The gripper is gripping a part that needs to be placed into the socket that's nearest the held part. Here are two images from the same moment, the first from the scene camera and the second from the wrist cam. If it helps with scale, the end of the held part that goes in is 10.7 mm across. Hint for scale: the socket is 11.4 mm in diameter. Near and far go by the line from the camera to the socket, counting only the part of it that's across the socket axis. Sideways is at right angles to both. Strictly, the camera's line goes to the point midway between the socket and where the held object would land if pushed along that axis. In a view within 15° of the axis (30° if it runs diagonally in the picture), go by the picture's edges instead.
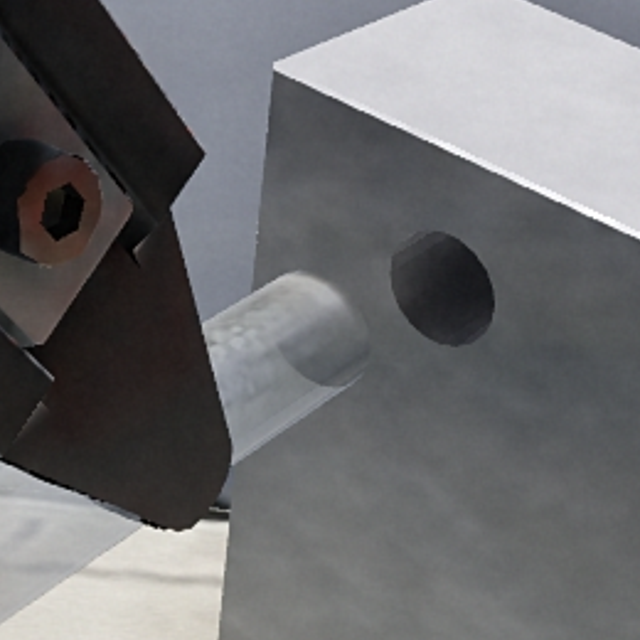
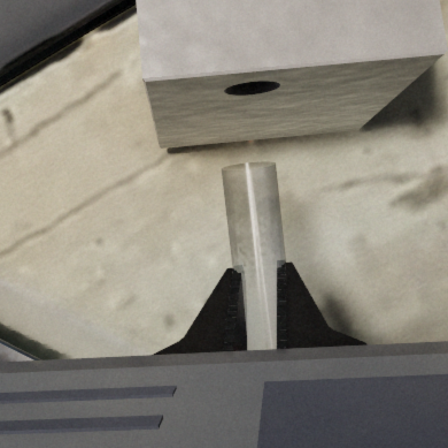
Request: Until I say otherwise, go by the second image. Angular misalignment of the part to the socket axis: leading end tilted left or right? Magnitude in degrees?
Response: 0.1° left

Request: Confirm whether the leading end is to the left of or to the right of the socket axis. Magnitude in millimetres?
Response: 2.5 mm left

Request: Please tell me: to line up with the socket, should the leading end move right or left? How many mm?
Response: 2.5 mm right

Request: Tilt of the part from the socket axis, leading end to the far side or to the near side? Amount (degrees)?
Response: 0.1° to the near side

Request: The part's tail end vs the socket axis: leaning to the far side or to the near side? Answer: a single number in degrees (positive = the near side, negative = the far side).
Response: -0.1

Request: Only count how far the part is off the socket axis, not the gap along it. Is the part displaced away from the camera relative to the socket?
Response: No

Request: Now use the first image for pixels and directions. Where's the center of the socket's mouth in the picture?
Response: (441, 289)

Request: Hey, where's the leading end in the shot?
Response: (318, 330)

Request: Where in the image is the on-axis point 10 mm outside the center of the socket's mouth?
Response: (380, 330)

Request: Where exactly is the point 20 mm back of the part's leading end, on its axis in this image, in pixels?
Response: (159, 431)

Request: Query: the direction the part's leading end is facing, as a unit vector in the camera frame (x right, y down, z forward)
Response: [0.47, -0.47, 0.75]

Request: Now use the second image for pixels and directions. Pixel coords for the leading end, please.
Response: (248, 166)

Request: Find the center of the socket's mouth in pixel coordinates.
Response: (252, 88)

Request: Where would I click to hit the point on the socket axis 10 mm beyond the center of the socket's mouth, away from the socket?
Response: (257, 136)

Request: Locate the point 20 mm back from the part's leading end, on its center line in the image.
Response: (259, 269)

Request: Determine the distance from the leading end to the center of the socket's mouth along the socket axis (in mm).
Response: 15.9

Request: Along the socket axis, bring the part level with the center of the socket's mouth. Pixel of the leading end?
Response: (239, 87)

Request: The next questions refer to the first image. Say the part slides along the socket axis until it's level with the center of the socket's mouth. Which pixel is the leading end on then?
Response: (420, 264)

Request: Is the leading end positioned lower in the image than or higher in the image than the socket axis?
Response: Higher

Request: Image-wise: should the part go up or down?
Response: Down
